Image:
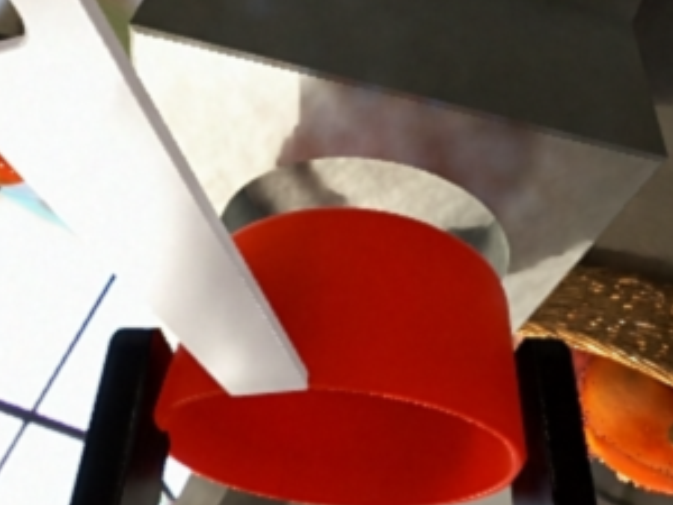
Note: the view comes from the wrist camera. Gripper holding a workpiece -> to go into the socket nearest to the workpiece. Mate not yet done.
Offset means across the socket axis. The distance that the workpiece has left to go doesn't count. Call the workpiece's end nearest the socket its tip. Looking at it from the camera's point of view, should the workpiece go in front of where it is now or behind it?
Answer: behind

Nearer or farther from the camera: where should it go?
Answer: farther
